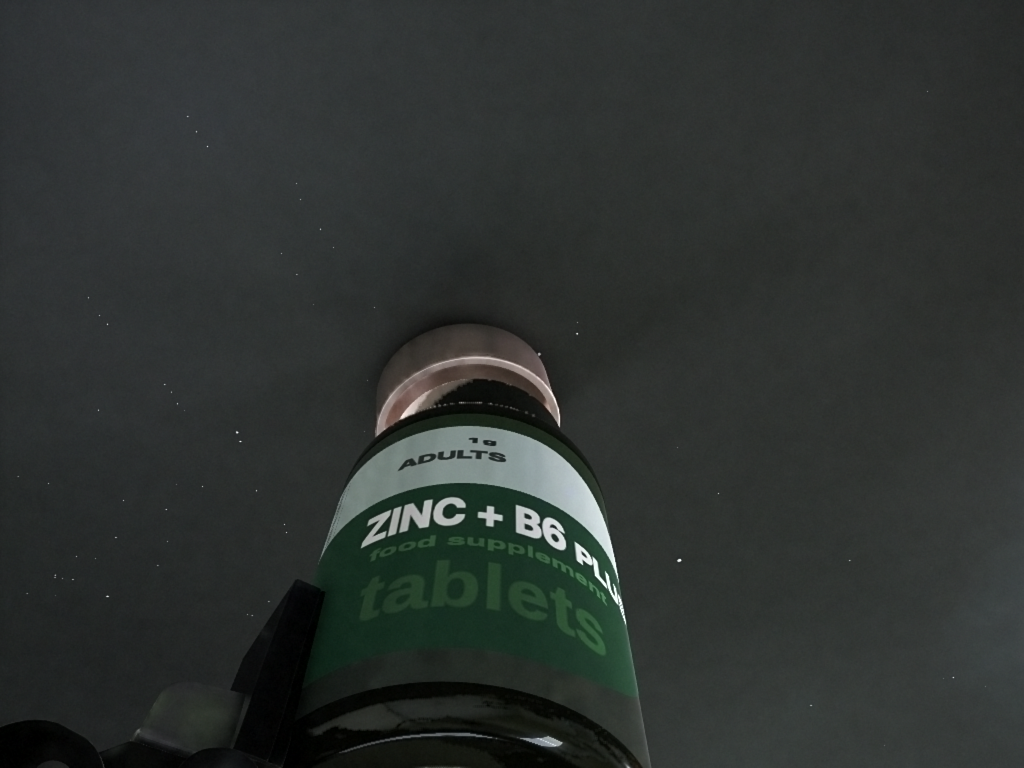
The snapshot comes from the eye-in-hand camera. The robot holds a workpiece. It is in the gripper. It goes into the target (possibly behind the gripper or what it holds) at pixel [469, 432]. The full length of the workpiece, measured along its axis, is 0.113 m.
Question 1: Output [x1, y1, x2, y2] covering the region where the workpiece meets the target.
[180, 188, 760, 768]
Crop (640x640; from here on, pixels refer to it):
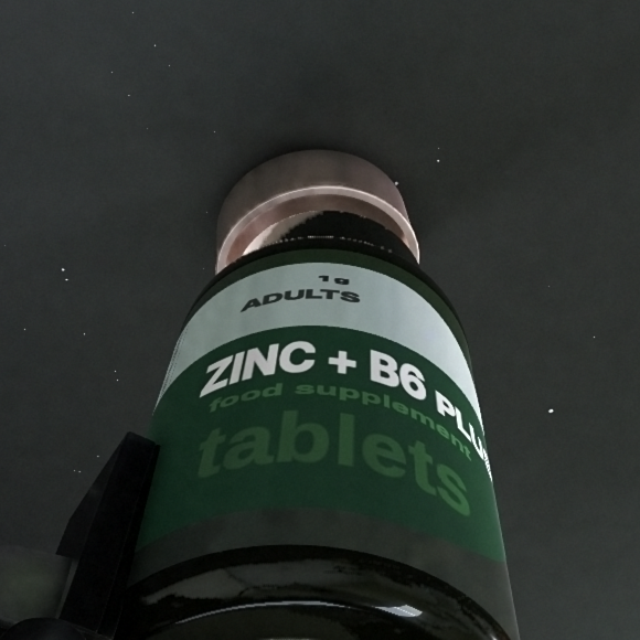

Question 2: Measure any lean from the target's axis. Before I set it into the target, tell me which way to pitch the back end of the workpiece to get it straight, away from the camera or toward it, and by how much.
Away from the camera by 10°

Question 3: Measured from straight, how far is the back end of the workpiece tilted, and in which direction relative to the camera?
10°, toward the camera

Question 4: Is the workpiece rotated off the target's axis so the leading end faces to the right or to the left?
Right

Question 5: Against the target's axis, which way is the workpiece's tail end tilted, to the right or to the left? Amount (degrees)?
Left, 7°

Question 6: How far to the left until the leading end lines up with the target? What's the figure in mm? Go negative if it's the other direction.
1.5

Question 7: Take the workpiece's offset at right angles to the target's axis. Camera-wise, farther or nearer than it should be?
Nearer

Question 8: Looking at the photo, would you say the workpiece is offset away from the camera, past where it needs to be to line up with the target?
No
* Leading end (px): (329, 295)
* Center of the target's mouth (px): (319, 270)
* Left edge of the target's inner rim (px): (225, 285)
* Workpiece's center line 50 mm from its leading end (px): (319, 430)
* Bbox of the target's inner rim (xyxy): [224, 193, 410, 337]
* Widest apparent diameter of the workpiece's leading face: 192 px
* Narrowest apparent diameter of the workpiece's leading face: 162 px
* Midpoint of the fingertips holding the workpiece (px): (298, 540)
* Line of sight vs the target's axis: 40°
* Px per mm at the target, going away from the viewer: 2.9
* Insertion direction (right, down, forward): [-0.15, -0.59, 0.79]
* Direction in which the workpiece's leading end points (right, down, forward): [0.00, -0.45, 0.89]

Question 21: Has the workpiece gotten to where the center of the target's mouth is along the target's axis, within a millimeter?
No
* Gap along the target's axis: 12.7 mm
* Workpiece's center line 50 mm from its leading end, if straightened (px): (356, 458)
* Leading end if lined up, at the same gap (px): (324, 302)
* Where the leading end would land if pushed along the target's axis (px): (323, 263)
